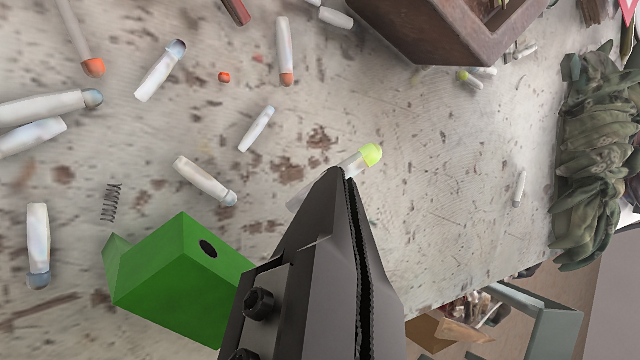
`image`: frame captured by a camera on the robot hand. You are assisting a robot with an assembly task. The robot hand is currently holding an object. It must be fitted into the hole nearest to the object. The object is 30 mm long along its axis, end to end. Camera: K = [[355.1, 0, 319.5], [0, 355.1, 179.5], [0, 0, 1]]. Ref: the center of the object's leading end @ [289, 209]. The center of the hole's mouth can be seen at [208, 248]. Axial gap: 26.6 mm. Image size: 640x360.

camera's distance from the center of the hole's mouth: 11.0 cm
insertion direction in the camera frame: [-0.81, 0.58, 0.08]
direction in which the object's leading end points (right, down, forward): [-0.82, 0.57, 0.10]
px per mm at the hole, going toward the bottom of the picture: 3.4
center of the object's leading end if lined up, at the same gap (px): [281, 196]
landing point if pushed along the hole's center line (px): [213, 263]
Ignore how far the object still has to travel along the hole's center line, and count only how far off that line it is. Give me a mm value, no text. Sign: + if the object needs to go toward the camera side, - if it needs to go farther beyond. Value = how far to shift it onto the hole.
-2.8
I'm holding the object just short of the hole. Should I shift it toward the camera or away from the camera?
I should shift it away from the camera.
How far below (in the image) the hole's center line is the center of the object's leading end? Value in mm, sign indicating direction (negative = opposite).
4.2
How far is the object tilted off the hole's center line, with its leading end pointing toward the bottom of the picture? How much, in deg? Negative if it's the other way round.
-0.9
